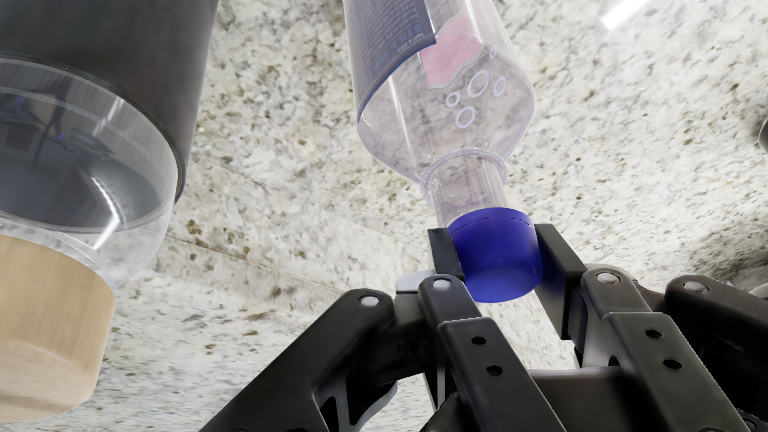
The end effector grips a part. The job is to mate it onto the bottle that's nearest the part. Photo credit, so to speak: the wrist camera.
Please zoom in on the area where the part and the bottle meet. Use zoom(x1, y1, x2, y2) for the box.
zoom(410, 170, 570, 330)
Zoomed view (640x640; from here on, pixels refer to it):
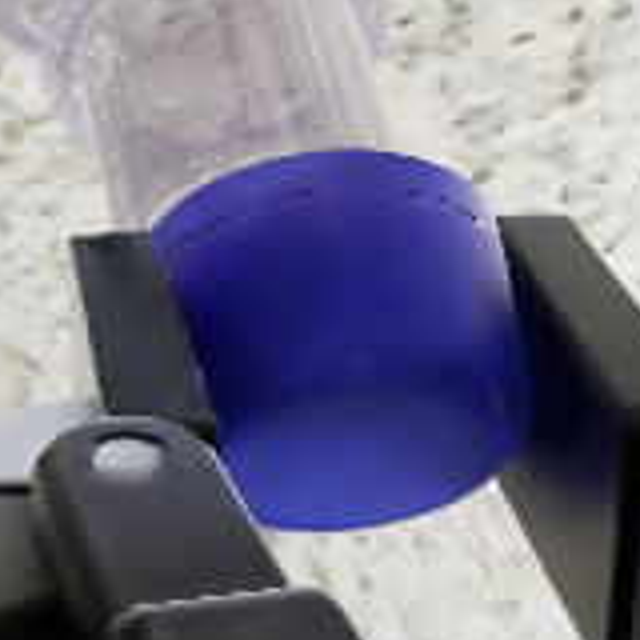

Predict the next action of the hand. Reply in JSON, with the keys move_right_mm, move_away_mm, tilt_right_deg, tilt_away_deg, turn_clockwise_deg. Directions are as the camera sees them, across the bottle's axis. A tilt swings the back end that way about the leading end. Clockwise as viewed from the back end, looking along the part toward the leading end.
{"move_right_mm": -3.2, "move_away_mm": -1.9, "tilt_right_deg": 5, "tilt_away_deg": 0, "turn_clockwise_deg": 0}
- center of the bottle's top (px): (266, 230)
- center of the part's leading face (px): (313, 255)
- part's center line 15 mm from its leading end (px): (341, 410)
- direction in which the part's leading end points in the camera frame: [-0.02, -0.80, 0.60]
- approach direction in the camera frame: [-0.11, -0.78, 0.61]
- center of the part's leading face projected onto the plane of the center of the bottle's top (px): (306, 232)
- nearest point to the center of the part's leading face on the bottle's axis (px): (272, 253)
